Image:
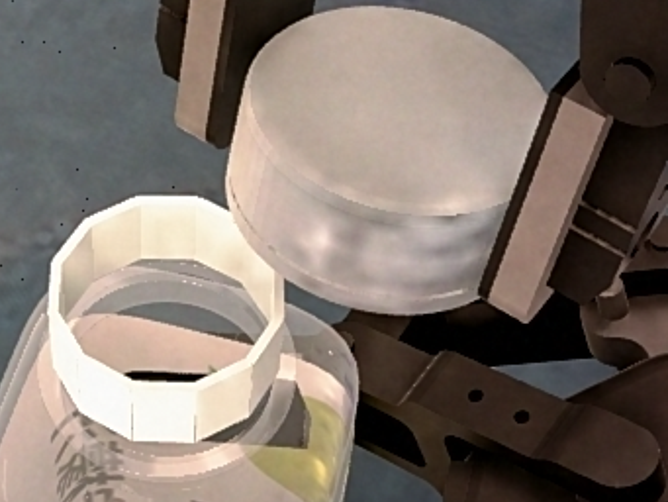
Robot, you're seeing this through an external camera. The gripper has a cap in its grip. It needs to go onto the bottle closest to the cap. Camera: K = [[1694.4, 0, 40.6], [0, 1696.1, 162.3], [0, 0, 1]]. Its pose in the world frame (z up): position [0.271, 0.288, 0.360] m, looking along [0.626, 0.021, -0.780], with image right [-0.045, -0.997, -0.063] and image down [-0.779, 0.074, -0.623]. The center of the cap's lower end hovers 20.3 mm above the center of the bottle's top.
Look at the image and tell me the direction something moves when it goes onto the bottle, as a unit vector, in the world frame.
[0.00, 0.00, -1.00]
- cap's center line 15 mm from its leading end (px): (398, 119)
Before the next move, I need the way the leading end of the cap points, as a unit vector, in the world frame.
[-0.10, 0.12, -0.99]
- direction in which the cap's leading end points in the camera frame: [-0.05, 0.70, 0.71]
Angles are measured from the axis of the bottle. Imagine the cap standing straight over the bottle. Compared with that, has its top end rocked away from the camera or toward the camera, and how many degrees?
Away from the camera, 7 degrees.
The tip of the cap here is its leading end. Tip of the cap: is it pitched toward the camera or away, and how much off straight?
Toward, 7°
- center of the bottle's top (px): (166, 289)
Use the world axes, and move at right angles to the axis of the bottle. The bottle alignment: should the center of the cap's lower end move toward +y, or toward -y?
+y
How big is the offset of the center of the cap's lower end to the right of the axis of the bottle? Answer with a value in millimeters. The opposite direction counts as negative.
28
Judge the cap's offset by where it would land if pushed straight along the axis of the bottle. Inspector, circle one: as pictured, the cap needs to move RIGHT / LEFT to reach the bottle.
Left
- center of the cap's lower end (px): (375, 200)
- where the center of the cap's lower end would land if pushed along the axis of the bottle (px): (362, 285)
